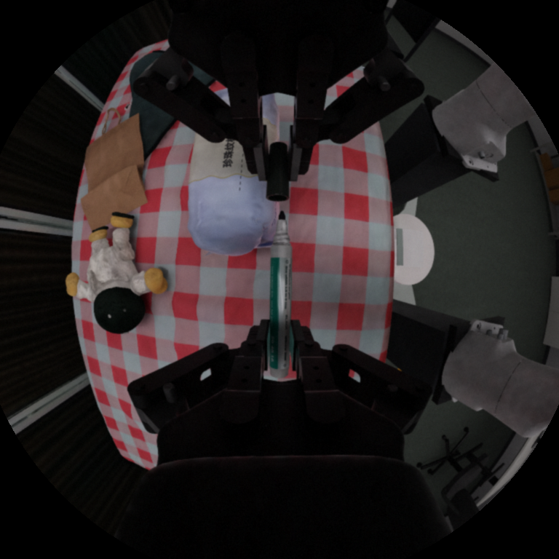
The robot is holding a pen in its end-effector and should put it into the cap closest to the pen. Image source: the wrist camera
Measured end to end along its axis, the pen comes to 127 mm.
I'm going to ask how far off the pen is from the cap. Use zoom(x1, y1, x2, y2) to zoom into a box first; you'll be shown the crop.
zoom(240, 170, 340, 270)
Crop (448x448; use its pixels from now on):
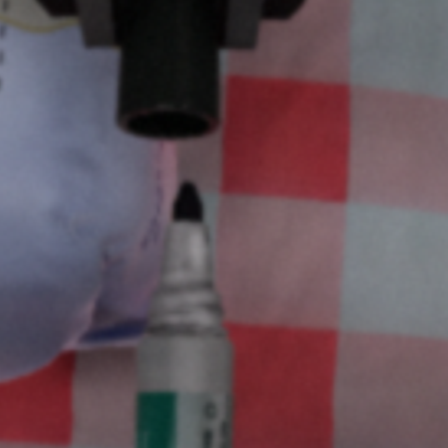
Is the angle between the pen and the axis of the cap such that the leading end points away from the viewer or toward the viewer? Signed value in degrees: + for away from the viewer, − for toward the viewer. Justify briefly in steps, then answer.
If it were straight, the pen would be seen about 75° from end-on
It's seen about 74° from end-on
Its rear end leans 75 - 74 = 1° toward the viewer, so its leading end points away from the viewer
Answer: 1
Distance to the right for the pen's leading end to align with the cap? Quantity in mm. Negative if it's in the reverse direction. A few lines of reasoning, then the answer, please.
Leading end at [188, 182], cap at [168, 124]
Gap along the axis ≈ 6.2 mm
Pushed straight in, it lands at [188, 147]
Its miss has a component of 20.4 px to the right
Scale that way ≈ 6.24 px/mm
Offset = 20.4 / 6.24 = 3.3 mm
Answer: -3.3
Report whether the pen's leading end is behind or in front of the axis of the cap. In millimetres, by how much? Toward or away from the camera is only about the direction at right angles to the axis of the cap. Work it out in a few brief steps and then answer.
Leading end at [188, 182], cap at [168, 124]
Gap along the axis ≈ 6.2 mm
Pushed straight in, it lands at [188, 147]
Its miss has a component of 21.8 px away from the viewer
Scale that way ≈ 1.88 px/mm
Offset = 21.8 / 1.88 = 11.6 mm
Answer: 11.6 mm behind
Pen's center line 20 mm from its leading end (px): [186, 299]
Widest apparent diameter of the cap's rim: 82 px
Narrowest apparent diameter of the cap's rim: 25 px
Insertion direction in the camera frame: [0.01, -1.00, -0.06]
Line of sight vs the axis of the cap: 71°
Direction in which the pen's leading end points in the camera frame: [0.02, -1.00, -0.05]
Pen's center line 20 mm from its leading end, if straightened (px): [186, 300]
